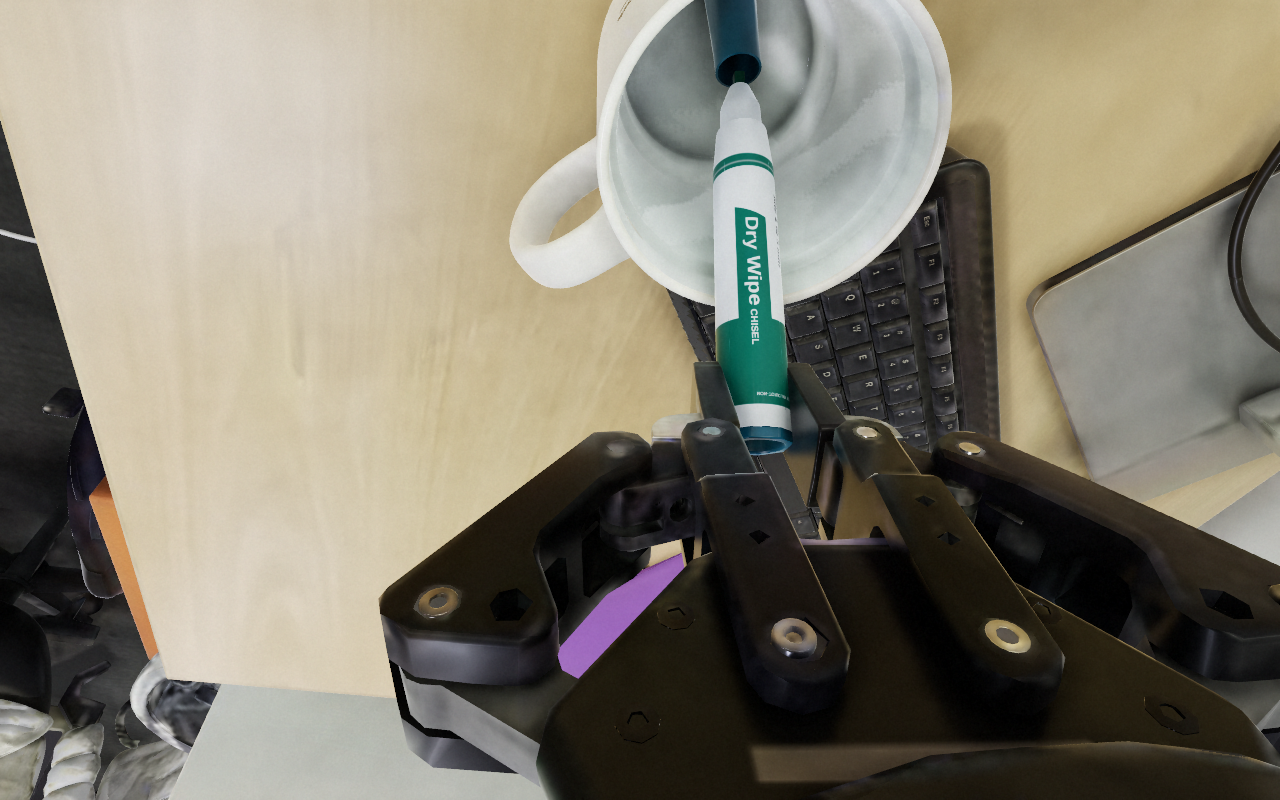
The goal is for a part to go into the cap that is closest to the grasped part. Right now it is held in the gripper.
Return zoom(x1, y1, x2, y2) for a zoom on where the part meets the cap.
zoom(670, 20, 790, 140)
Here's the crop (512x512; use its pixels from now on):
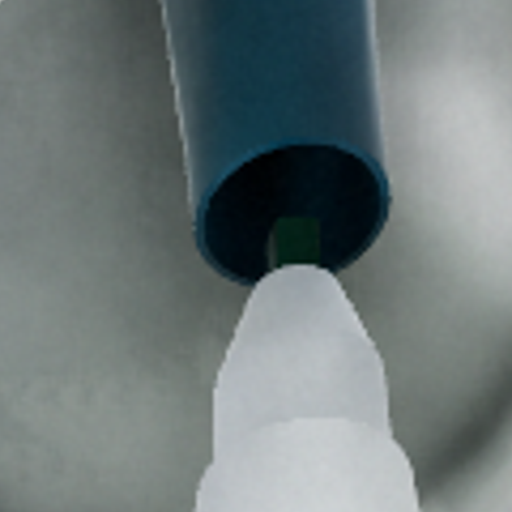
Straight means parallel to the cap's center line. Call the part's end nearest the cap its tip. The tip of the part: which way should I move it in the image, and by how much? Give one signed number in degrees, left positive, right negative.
3.1°
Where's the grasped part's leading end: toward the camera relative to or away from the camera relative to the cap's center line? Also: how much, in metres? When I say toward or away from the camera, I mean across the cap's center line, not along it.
0.0001 m away
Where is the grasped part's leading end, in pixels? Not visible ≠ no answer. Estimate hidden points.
(289, 224)
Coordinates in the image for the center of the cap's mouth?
(291, 215)
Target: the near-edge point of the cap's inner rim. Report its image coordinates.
(284, 146)
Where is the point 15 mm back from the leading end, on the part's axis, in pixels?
(297, 391)
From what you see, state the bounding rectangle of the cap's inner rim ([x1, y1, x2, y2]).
[204, 143, 380, 282]
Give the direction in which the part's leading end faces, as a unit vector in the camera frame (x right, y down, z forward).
[0.01, -0.95, 0.30]
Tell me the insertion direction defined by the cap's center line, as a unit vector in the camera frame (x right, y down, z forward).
[-0.05, -0.96, 0.29]
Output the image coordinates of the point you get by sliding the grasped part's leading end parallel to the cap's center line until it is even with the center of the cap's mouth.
(288, 217)
